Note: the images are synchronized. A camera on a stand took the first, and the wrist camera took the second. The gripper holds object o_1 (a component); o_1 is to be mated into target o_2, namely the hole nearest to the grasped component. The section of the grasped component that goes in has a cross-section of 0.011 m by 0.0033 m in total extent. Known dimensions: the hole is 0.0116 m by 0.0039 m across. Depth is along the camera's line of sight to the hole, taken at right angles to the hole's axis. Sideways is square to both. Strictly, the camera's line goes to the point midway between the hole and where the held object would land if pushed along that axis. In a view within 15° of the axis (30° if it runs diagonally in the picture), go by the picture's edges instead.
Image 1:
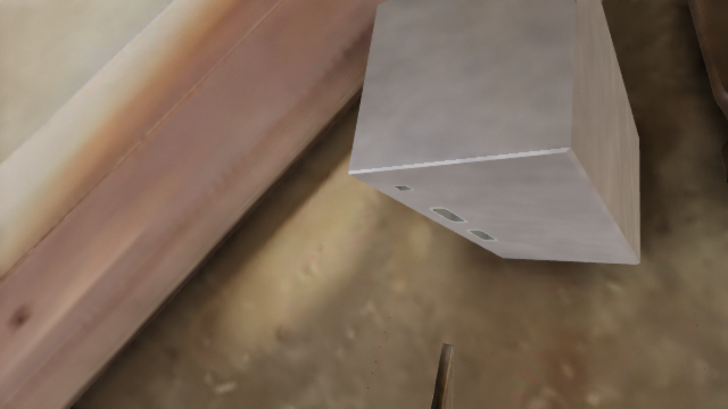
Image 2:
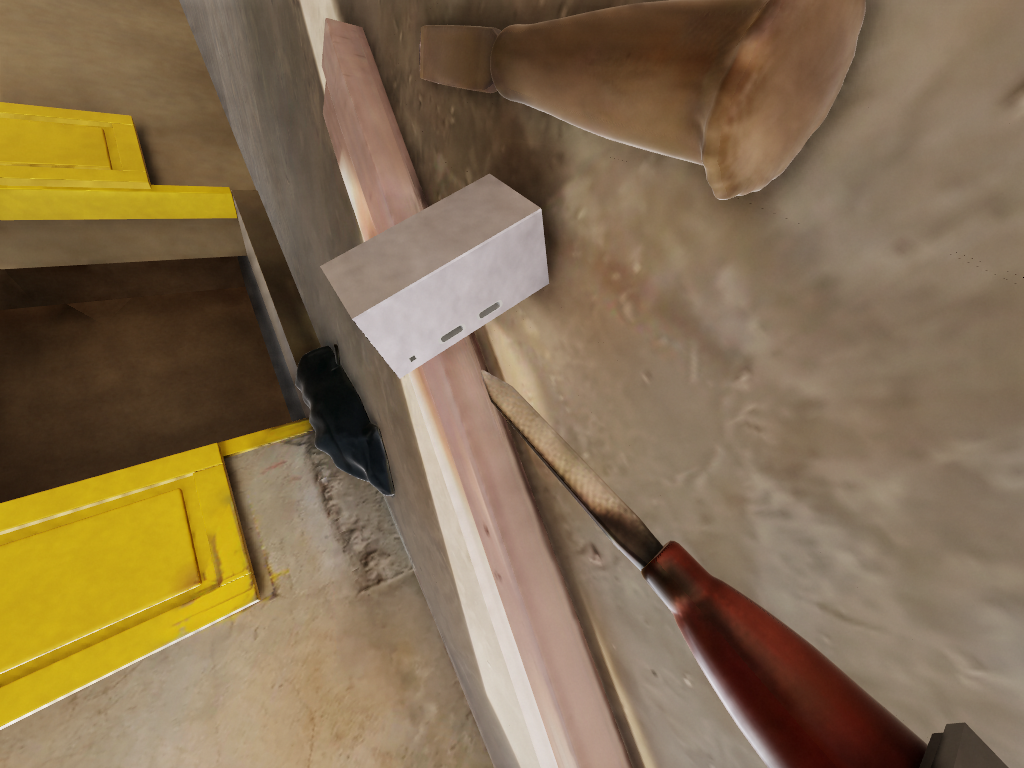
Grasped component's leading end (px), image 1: (448, 344)
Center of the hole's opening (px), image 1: (448, 215)
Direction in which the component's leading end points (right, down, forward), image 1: [0.16, -0.97, 0.18]
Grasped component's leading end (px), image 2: (481, 371)
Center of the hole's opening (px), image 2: (452, 333)
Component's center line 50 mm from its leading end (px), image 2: (564, 462)
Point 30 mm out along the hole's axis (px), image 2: (486, 375)
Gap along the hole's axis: 29.8 mm
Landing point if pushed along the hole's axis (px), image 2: (447, 329)
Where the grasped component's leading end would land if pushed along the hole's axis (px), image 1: (461, 213)
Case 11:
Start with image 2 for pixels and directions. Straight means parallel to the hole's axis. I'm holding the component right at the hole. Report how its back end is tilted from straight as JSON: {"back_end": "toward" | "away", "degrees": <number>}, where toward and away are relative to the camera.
{"back_end": "away", "degrees": 3}
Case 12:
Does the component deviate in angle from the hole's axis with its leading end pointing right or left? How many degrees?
Left, 3°
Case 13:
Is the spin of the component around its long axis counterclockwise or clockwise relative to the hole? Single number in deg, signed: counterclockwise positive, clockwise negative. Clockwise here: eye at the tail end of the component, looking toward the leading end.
-14
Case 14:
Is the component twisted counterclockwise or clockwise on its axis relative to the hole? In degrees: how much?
Clockwise, 14°
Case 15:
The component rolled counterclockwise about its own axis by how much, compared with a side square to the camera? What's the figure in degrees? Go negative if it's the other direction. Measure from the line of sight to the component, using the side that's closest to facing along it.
-25
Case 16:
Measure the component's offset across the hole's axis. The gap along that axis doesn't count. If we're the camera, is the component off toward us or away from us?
toward us
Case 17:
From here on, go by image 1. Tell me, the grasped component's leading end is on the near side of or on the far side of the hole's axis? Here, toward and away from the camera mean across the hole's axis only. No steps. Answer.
Near side
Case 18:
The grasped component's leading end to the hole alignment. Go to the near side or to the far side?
Far side
